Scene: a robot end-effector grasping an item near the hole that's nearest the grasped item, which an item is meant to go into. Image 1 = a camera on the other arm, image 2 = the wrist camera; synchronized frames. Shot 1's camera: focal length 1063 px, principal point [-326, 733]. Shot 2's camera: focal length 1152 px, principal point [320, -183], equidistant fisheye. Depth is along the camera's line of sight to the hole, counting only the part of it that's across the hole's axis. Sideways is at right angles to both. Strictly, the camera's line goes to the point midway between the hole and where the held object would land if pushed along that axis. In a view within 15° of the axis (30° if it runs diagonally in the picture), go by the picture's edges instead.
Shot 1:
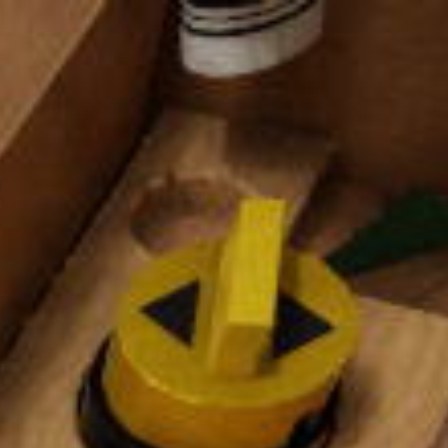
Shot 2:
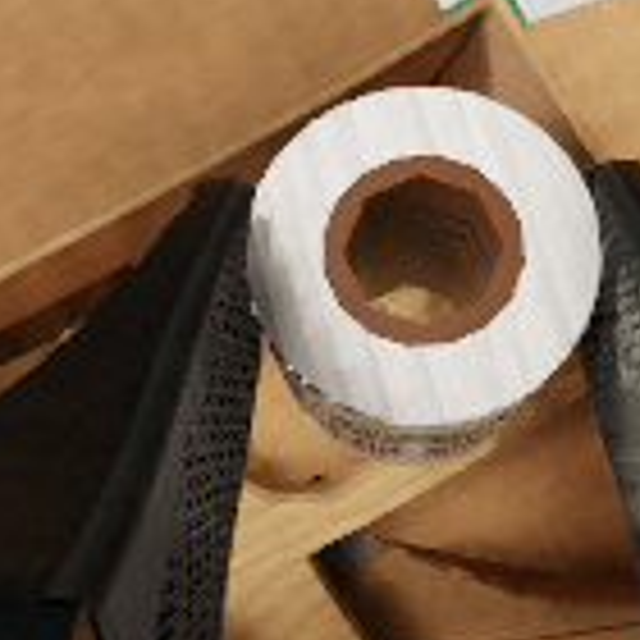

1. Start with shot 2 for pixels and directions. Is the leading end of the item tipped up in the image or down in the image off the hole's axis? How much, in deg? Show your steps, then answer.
Leading end at [410, 339]
30 mm back along its center line: [418, 287]
If it were straight, that would be at [437, 362]
The difference has a component of 74.4 px up in the image
At about 9.14 px/mm, that's 74.4 / 9.14 = 8.1 mm
Its back end leans asin(8.1 / 30) = 16° that way, so its leading end points down in the image
So: 16° down

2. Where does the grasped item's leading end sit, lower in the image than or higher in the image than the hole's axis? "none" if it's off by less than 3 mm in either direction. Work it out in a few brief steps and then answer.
Leading end at [410, 339], hole at [297, 389]
Gap along the axis ≈ 41.3 mm
Pushed straight in, it lands at [387, 319]
Its miss has a component of 68.9 px up in the image
Scale that way ≈ 5.84 px/mm
Offset = 68.9 / 5.84 = 11.8 mm
So: higher
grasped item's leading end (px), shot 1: [249, 42]
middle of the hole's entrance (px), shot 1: [194, 216]
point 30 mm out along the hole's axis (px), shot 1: [221, 126]
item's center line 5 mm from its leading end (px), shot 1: [250, 22]
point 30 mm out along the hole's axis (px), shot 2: [297, 415]
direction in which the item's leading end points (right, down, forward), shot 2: [0.05, 0.60, 0.80]
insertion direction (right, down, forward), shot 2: [-0.02, 0.36, 0.93]
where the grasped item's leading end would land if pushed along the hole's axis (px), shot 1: [210, 173]

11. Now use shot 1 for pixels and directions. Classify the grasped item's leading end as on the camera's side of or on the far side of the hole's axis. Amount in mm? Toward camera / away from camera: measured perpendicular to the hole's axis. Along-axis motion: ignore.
18.9 mm to the far side

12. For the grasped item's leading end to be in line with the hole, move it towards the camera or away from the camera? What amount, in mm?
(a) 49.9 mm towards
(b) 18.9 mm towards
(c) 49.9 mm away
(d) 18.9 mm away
b
